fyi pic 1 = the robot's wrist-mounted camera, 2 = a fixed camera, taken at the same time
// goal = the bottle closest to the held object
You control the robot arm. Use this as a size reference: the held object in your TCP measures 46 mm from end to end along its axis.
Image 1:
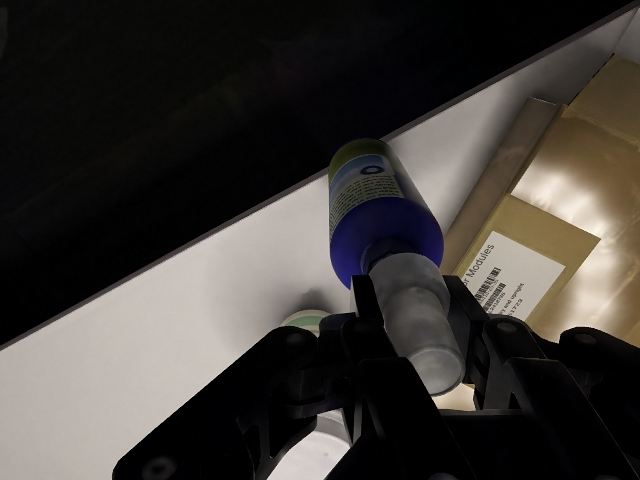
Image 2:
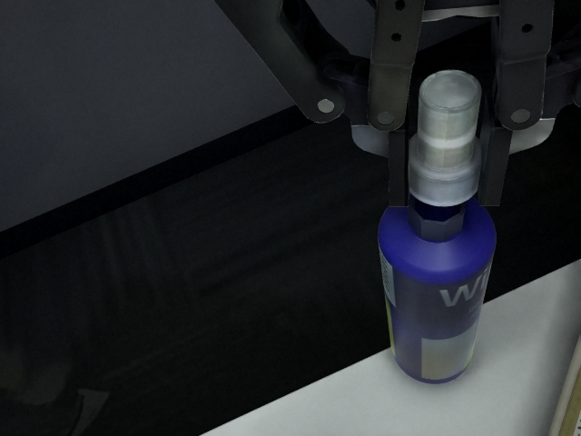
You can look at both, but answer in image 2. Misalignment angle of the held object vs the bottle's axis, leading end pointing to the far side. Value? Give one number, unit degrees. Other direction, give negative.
+1.7
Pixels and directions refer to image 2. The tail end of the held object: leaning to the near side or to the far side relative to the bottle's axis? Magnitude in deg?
1.7 degrees to the near side
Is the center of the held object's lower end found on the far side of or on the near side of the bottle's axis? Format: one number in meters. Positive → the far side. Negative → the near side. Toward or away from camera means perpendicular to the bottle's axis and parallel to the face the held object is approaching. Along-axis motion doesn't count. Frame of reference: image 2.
+0.0027
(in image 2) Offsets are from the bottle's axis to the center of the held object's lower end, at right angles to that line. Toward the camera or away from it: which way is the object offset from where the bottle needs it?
Away
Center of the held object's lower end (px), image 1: (403, 286)
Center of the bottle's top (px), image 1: (394, 276)
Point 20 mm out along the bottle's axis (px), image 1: (402, 303)
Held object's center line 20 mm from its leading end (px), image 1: (414, 318)
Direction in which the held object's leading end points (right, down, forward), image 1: [-0.01, -0.44, 0.90]
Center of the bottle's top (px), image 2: (437, 201)
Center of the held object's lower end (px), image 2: (441, 176)
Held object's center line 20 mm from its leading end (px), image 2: (445, 142)
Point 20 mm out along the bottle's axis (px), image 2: (438, 169)
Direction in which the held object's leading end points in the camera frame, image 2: [0.18, 0.55, 0.81]
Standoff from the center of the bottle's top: 0.0127 m
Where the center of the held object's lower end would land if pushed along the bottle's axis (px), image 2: (440, 196)
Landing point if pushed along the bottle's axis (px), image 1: (398, 270)
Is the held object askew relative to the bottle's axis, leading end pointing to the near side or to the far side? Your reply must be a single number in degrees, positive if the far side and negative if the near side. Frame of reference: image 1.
-2.0
